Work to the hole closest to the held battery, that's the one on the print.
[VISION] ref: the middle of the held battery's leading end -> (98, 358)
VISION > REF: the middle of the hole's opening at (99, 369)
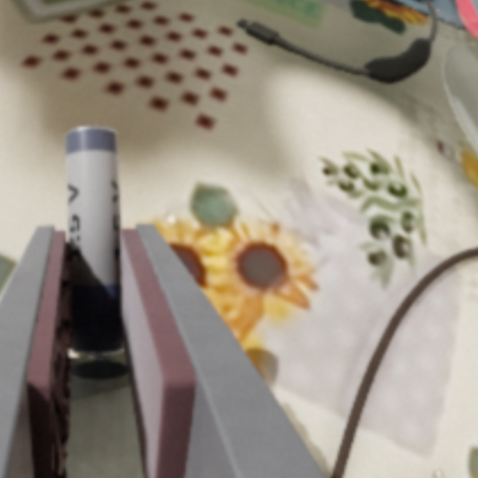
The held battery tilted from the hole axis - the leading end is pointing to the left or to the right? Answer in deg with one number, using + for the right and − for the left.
1

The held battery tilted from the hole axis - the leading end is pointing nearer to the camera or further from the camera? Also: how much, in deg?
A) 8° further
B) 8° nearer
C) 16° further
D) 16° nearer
B

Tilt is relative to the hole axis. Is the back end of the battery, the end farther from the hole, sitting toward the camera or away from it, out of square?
Away from it

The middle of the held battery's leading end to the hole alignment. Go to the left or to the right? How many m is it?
right, 0.0002 m

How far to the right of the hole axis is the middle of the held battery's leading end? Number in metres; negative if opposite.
-0.0002

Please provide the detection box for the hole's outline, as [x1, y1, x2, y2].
[70, 360, 129, 379]

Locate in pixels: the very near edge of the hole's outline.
(100, 379)

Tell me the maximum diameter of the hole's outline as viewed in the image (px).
60 px

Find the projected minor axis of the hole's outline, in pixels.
19 px

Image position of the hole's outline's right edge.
(129, 369)

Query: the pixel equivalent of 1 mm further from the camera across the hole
1.7

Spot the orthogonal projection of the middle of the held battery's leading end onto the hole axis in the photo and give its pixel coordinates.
(99, 363)

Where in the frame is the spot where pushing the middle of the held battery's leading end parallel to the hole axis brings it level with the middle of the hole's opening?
(98, 364)

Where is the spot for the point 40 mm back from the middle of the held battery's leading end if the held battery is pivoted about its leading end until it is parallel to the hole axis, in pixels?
(93, 146)

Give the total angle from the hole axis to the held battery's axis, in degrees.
8°
